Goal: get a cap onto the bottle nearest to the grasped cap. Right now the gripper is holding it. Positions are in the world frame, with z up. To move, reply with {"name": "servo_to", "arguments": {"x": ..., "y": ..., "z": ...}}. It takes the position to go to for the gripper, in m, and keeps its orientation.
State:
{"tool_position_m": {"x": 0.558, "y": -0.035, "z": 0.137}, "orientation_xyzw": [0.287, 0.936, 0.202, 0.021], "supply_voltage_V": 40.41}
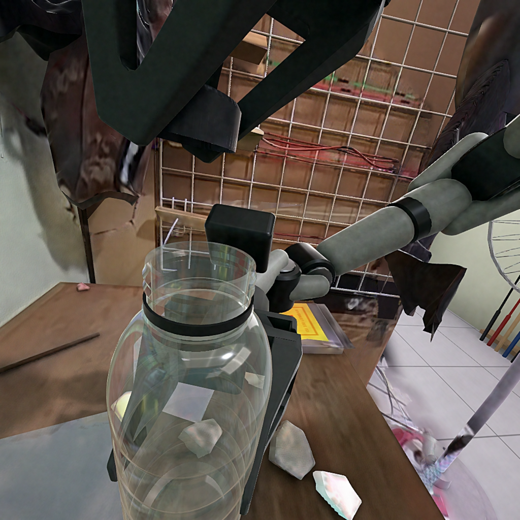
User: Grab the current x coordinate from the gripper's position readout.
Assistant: 0.558 m
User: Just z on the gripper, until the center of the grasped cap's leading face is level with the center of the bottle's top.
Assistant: {"name": "servo_to", "arguments": {"x": 0.558, "y": -0.035, "z": 0.101}}
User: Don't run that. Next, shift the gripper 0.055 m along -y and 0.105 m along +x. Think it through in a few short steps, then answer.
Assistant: Now at {"x": 0.558, "y": -0.035, "z": 0.137}
Move by {"x": 0.105, "y": -0.055, "z": 0.000}
x: 0.558 + 0.105 = 0.663
y: -0.035 - 0.055 = -0.090
z: 0.137 + 0.000 = 0.137
Answer: {"name": "servo_to", "arguments": {"x": 0.663, "y": -0.090, "z": 0.137}}
